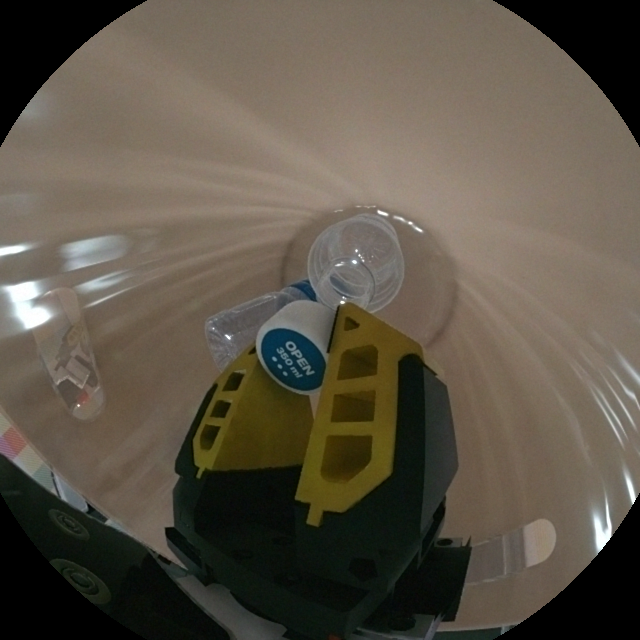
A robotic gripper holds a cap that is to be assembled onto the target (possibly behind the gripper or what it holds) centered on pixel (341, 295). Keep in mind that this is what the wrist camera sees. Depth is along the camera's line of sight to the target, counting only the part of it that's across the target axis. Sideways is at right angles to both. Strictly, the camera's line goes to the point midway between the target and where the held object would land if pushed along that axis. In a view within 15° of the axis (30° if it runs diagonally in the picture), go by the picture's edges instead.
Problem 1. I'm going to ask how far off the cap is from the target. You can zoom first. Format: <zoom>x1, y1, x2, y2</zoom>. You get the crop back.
<zoom>210, 210, 400, 400</zoom>
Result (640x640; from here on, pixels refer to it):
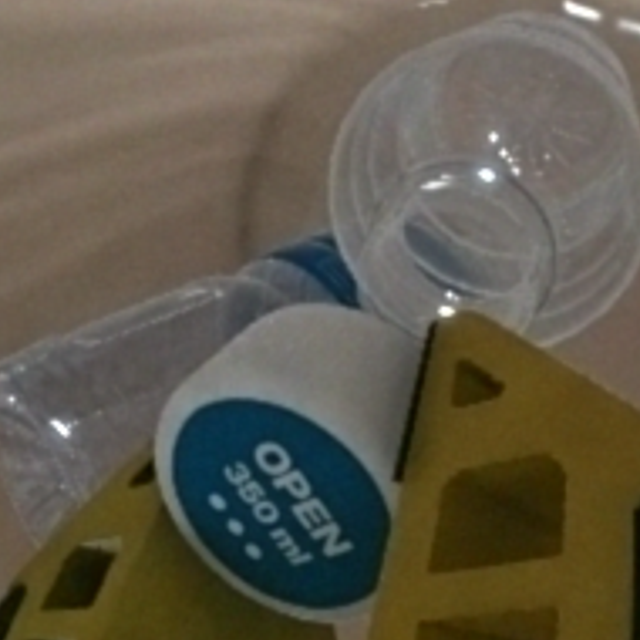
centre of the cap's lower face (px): (342, 433)
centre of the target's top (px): (443, 288)
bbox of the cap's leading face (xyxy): [223, 303, 477, 546]
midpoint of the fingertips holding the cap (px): (350, 363)
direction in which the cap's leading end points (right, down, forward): [0.40, -0.44, 0.80]
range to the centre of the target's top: 11.8 cm
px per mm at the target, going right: 7.2
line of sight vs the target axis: 24°
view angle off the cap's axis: 41°
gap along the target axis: 33.5 mm
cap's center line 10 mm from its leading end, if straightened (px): (313, 485)
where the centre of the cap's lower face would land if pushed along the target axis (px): (410, 313)

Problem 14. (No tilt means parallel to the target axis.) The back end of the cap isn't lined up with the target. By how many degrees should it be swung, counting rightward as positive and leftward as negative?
+7°

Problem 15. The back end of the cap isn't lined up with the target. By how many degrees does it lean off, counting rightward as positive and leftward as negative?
-7°

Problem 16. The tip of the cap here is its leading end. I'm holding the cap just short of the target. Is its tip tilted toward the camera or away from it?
Toward the camera.

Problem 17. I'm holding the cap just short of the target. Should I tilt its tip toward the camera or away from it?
Away from the camera.

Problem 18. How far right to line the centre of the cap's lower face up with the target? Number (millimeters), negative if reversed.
2.5

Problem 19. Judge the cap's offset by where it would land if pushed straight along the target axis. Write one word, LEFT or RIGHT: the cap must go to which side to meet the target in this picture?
RIGHT

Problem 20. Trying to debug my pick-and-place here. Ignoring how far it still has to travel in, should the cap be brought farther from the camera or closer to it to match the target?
Closer

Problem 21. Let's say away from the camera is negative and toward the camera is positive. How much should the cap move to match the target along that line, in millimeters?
+6.0 mm
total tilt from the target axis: 9°
